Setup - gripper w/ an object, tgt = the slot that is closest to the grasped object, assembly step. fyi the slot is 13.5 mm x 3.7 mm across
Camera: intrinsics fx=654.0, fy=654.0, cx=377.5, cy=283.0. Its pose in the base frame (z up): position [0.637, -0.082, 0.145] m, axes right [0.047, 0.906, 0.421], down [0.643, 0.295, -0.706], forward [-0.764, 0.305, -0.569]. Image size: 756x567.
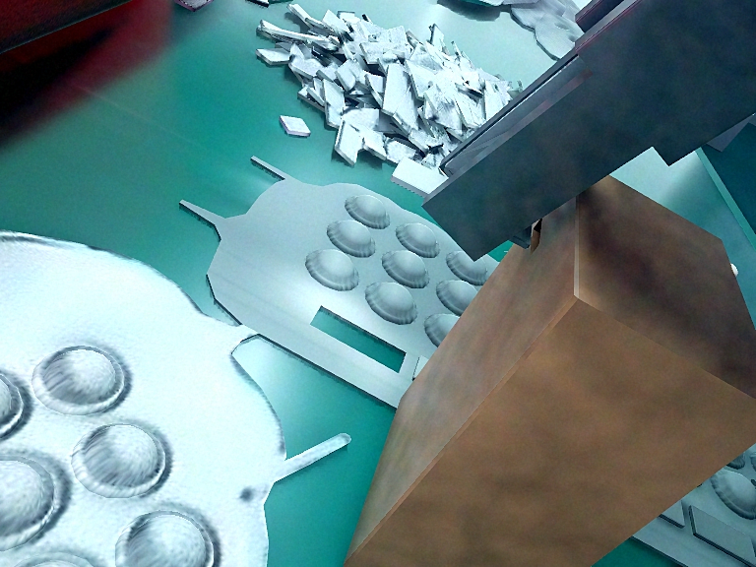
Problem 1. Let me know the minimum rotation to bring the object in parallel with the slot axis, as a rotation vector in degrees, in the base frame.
[-3, 1, -1]
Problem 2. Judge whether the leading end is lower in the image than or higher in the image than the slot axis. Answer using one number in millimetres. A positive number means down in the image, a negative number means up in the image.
0.5
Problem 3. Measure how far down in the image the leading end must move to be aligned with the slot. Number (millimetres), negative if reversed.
-0.5
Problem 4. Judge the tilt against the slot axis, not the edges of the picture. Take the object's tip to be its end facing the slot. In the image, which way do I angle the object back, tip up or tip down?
Tip down
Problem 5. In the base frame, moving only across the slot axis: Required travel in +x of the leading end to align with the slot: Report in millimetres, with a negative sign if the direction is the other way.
-0.7
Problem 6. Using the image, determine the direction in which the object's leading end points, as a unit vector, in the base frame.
[0.31, 0.95, 0.05]
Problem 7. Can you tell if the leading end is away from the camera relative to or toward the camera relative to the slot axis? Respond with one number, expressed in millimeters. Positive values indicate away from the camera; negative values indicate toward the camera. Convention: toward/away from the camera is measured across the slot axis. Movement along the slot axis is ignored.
-0.6
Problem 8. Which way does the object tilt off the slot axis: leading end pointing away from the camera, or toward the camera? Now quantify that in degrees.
0°
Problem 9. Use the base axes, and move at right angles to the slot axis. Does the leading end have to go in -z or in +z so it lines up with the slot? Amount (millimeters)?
0.2 mm +z
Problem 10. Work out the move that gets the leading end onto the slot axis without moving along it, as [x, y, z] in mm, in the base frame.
[-0.7, 0.2, 0.2]
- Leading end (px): (530, 235)
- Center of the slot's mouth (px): (536, 236)
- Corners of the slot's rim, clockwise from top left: (542, 215), (539, 244), (529, 257), (533, 228)
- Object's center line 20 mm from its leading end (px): (446, 193)
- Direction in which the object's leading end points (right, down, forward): [0.89, 0.45, 0.02]
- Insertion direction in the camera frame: [0.87, 0.49, 0.04]
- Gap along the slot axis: 1.3 mm
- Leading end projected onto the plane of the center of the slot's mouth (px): (535, 238)
